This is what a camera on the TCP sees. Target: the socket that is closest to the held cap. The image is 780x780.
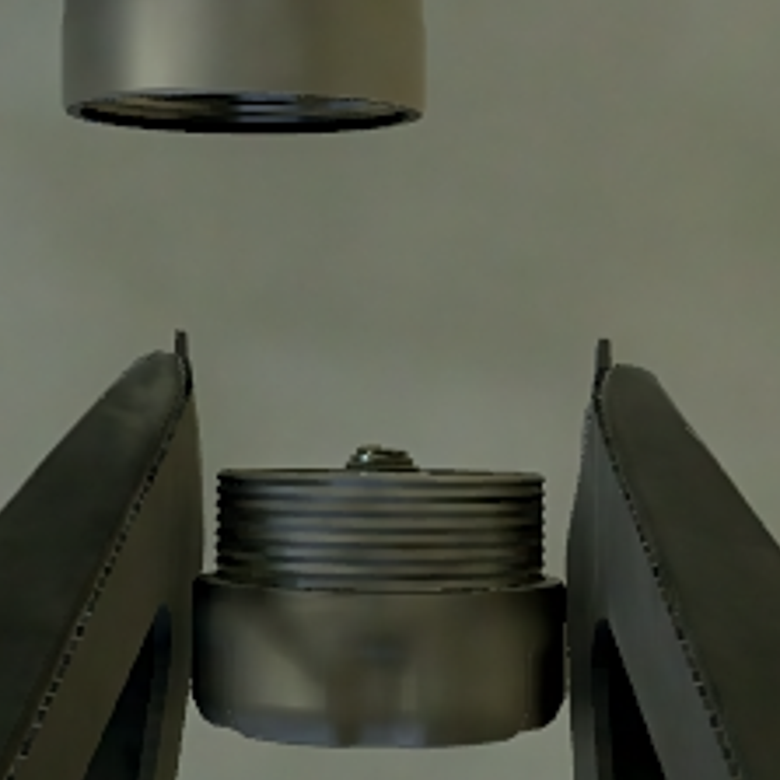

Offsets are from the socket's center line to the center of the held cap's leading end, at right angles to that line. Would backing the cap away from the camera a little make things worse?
No
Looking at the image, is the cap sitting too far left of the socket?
No
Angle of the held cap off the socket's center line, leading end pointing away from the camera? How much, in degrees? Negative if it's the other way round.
5
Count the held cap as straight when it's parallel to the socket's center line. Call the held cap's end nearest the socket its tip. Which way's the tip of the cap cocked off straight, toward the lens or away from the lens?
Away
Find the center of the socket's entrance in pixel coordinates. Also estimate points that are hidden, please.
[246, 115]
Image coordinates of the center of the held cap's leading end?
[381, 444]
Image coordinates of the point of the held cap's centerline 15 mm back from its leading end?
[379, 655]
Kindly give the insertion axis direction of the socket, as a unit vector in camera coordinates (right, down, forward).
[0.00, -1.00, -0.02]
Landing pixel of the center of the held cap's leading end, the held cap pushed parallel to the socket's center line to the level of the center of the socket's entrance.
[382, 110]
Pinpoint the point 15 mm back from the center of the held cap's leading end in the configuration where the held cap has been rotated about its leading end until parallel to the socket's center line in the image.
[381, 652]
